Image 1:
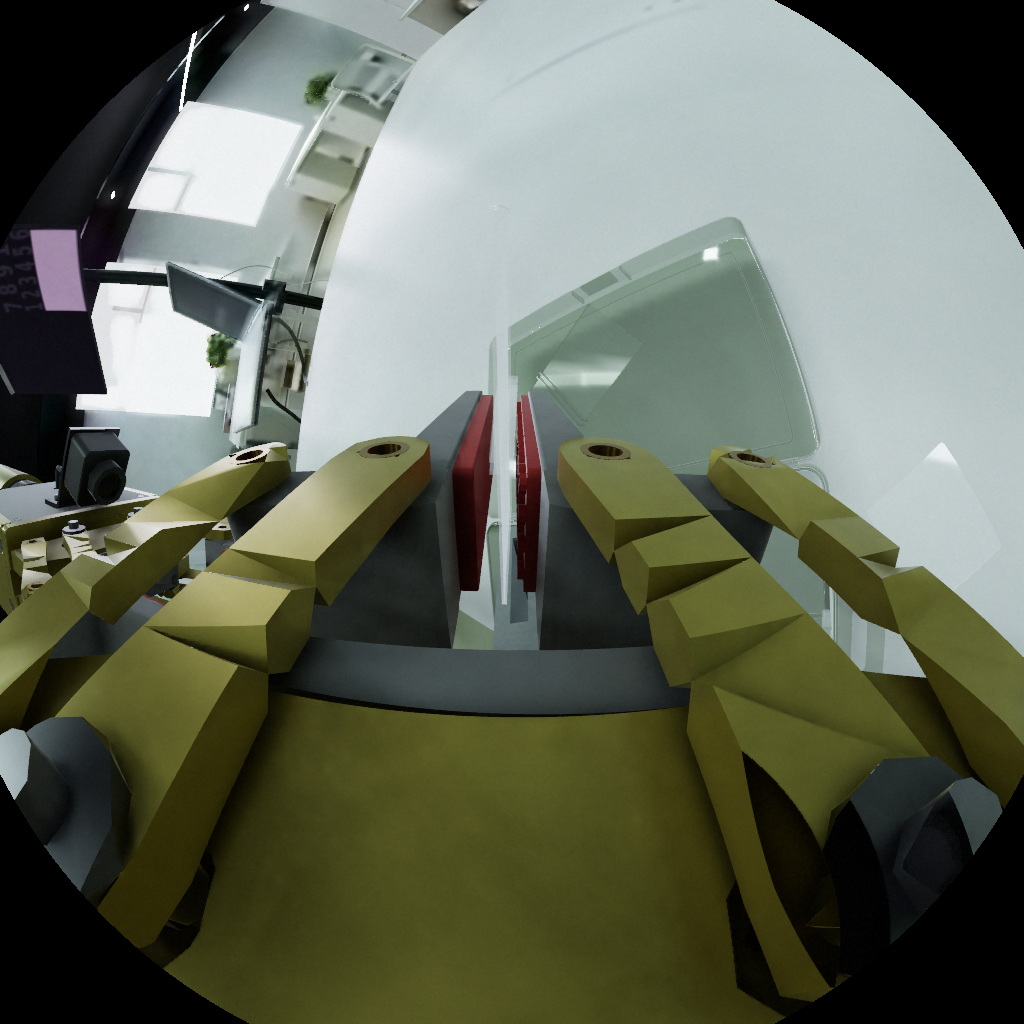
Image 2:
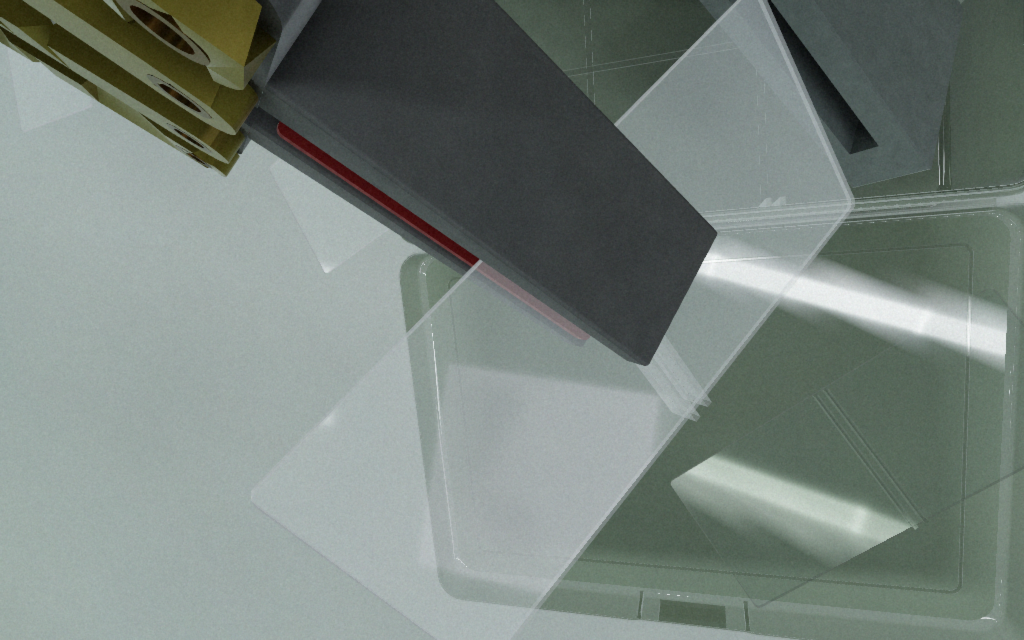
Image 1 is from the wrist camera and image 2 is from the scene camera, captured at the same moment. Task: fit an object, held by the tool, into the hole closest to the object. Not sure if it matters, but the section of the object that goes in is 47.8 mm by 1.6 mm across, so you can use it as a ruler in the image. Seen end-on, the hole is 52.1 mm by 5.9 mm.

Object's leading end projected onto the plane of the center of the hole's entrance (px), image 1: [512, 570]
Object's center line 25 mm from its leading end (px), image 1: [506, 499]
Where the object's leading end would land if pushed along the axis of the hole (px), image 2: [819, 69]
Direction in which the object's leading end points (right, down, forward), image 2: [0.66, -0.71, 0.25]
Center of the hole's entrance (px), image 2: [799, 65]
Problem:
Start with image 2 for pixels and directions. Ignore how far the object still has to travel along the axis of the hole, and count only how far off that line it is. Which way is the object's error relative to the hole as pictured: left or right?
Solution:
Right
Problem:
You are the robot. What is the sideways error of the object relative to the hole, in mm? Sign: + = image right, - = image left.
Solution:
+3.6 mm
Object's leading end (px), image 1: [507, 551]
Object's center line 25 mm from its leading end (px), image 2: [731, 192]
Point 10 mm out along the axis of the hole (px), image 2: [786, 104]
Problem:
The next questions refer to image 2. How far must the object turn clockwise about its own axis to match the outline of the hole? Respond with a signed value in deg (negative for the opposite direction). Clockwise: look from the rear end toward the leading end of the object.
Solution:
-3
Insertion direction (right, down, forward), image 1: [0.21, 0.87, 0.46]
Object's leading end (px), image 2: [808, 104]
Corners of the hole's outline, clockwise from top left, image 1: [512, 538], [525, 535], [528, 621], [510, 623]
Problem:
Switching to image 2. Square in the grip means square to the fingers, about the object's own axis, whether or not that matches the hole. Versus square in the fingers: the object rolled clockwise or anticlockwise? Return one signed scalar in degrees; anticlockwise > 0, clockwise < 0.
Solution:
-1
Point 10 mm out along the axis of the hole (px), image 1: [513, 551]
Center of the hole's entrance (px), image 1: [519, 573]
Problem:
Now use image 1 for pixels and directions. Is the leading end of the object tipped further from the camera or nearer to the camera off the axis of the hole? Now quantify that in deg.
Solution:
17° further
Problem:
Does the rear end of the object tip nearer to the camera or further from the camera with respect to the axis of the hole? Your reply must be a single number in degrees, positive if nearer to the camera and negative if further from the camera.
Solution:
+17
